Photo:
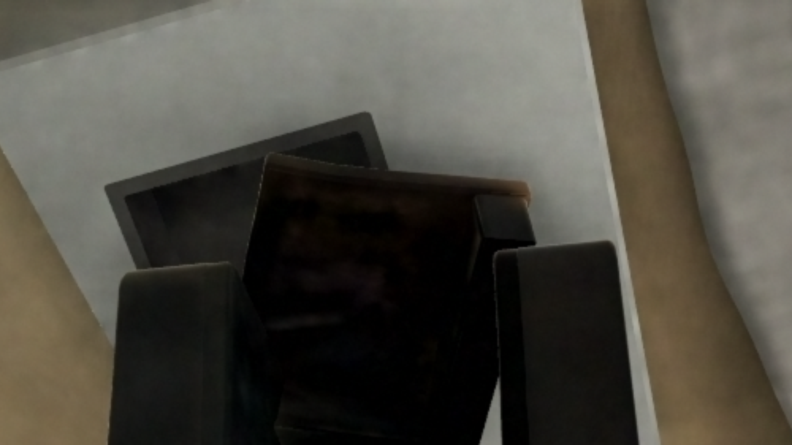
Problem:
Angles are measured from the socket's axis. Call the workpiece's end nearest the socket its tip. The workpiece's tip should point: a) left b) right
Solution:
a

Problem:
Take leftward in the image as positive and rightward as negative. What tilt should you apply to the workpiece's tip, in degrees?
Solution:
2°

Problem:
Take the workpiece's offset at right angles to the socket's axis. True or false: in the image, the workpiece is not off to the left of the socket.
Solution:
True

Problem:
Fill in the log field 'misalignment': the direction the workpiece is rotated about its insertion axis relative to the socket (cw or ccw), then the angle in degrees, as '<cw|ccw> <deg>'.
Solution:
cw 24

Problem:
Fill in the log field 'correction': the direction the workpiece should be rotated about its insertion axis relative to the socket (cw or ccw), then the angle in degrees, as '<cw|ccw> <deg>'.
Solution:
ccw 24

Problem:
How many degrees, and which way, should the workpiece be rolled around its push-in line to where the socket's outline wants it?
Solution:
24° counterclockwise.

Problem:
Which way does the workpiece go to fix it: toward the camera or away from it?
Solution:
Away from the camera, 6 mm.

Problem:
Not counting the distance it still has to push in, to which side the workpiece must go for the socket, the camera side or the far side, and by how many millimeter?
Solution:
To the far side, 6 mm.

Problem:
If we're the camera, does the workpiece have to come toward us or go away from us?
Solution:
away from us

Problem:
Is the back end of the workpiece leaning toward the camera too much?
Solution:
Yes

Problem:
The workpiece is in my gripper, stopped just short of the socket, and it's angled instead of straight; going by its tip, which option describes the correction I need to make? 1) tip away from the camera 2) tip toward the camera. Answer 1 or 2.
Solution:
2

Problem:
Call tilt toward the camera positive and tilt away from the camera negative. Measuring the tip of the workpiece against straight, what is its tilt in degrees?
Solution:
-6°
